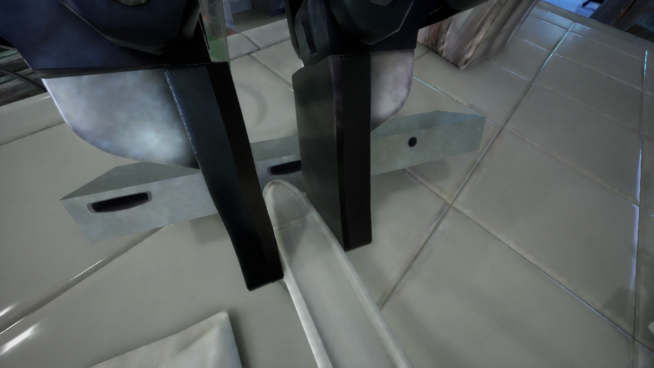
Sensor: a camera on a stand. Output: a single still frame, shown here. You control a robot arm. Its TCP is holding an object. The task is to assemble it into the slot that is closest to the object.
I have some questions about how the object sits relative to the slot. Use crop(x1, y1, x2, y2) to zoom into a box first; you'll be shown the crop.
crop(160, 120, 360, 320)
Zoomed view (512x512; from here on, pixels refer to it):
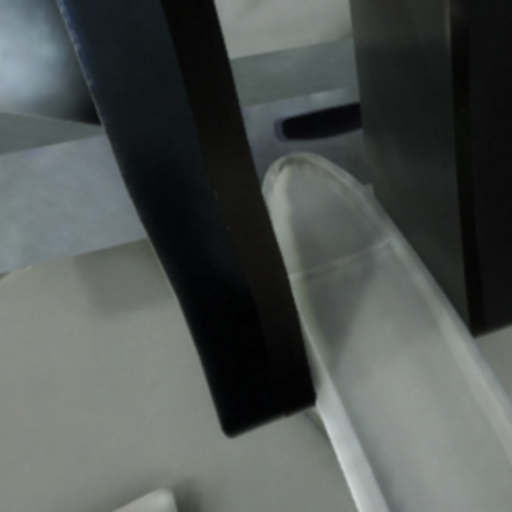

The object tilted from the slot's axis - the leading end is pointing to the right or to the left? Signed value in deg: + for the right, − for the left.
-5

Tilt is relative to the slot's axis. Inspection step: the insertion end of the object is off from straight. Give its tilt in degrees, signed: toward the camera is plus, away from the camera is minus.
6°

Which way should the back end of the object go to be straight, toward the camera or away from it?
Toward the camera, by 6°.
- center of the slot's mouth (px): (334, 121)
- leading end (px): (290, 159)
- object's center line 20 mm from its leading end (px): (333, 247)
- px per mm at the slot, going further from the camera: 6.4
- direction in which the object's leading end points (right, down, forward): [-0.42, -0.44, 0.79]
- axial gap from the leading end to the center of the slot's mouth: 9 mm
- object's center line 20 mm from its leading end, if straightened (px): (309, 238)
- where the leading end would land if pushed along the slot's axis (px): (284, 136)
